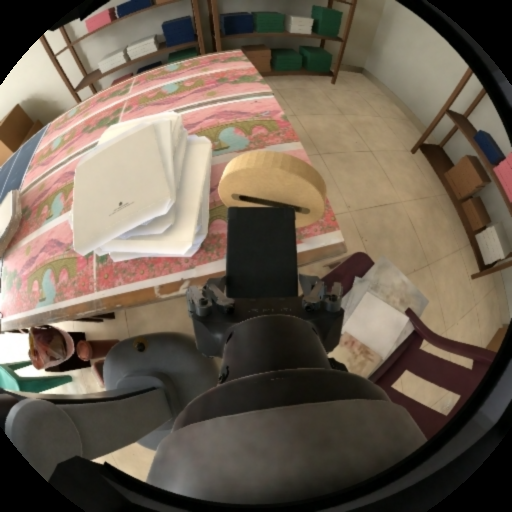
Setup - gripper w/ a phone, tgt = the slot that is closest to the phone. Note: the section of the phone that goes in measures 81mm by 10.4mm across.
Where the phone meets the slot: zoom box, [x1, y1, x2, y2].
[200, 110, 380, 290]
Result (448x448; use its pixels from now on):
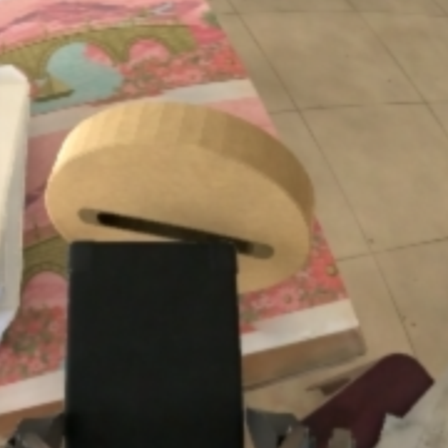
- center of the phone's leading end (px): x=152, y=241
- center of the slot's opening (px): x=175, y=232
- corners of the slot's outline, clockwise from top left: x=96, y=211, x=257, y=243, x=252, y=255, x=97, y=224
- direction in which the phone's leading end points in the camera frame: [-0.01, -0.98, 0.22]
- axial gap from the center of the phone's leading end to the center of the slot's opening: 15.3 mm
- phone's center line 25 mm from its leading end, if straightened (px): x=141, y=286
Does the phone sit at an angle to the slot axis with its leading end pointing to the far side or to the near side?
near side
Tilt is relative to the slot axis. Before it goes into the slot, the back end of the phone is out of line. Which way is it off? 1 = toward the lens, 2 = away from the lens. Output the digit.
2
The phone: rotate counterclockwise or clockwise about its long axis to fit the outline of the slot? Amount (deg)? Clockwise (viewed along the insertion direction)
0.7° counterclockwise
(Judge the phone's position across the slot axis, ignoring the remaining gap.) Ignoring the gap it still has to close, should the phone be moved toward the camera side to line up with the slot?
No
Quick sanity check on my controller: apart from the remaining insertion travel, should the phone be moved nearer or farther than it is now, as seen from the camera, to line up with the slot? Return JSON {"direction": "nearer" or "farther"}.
{"direction": "farther"}
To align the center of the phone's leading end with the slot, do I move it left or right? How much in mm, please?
10.2 mm right
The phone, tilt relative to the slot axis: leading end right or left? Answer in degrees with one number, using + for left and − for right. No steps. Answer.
13.1
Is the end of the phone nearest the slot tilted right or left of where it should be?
left
